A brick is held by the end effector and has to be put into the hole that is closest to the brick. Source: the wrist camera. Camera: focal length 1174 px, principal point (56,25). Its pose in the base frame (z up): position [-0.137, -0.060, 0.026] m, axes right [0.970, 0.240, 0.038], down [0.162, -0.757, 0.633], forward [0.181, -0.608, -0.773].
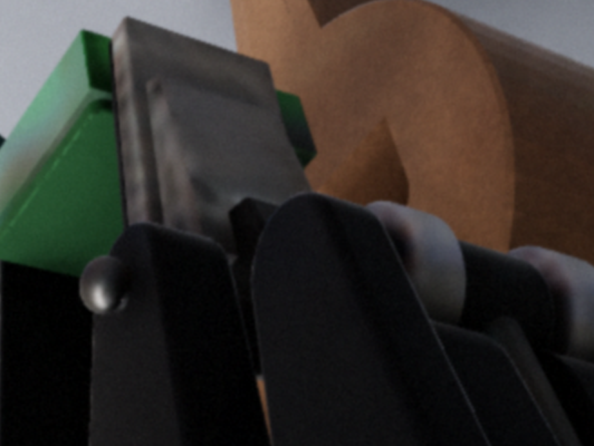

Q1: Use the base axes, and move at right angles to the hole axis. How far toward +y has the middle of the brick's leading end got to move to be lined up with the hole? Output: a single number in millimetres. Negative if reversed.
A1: -8.0
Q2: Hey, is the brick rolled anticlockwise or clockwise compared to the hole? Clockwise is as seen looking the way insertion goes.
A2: clockwise
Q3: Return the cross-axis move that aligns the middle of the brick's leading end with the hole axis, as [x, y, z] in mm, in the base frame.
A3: [-1.7, -8.0, -9.0]
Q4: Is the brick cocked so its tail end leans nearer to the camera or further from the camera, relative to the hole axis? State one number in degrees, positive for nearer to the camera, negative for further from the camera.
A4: 4
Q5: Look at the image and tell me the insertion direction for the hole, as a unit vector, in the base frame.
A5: [0.98, -0.21, 0.00]
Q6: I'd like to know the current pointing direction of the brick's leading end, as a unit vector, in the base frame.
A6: [0.97, -0.22, -0.08]
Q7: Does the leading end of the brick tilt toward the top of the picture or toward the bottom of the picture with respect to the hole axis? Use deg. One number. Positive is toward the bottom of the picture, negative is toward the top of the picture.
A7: -3
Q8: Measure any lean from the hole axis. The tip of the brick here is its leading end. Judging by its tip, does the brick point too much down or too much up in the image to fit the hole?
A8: up
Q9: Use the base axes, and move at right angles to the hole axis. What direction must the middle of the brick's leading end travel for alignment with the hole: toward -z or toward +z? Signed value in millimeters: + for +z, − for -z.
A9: -9.0
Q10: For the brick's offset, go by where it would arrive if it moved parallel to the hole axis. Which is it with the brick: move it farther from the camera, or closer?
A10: Move it farther from the camera, 12.2 mm.
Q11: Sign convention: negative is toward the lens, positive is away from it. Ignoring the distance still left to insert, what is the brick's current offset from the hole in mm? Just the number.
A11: -12.2
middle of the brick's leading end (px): (242,205)
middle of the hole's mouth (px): (325,233)
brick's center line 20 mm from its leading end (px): (110,170)
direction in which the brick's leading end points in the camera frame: [0.89, 0.28, 0.37]
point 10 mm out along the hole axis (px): (268,215)
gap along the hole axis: 21.3 mm
